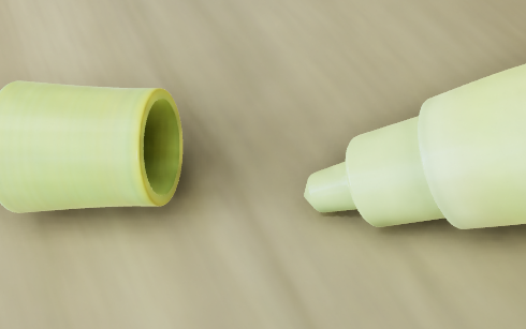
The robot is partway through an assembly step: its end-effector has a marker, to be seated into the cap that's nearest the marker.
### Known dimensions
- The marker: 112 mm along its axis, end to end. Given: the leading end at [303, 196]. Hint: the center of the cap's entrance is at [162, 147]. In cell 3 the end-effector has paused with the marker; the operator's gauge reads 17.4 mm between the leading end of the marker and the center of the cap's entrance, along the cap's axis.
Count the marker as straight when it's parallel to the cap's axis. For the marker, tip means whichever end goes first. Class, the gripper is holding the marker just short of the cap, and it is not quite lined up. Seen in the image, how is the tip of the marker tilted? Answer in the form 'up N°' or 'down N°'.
down 13.3°

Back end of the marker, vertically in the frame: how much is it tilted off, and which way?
13.3°, up

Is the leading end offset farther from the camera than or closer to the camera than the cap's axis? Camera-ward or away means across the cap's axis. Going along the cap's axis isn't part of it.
farther

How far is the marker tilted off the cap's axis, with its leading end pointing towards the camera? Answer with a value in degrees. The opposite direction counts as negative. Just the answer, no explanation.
-13.7

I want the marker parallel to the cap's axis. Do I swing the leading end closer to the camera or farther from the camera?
closer

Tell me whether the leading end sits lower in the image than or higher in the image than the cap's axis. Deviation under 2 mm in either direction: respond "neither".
lower

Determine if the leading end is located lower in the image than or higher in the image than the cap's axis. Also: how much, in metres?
lower, 0.0062 m

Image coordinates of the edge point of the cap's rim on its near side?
[143, 145]

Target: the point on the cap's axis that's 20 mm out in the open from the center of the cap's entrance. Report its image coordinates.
[313, 147]

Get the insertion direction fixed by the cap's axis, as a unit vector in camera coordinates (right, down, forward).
[-0.90, 0.00, 0.45]

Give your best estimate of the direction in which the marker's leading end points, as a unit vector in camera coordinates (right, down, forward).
[-0.75, 0.23, 0.62]

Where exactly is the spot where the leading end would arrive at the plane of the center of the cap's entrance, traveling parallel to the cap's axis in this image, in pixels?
[178, 193]

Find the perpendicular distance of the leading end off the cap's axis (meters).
0.0087 m
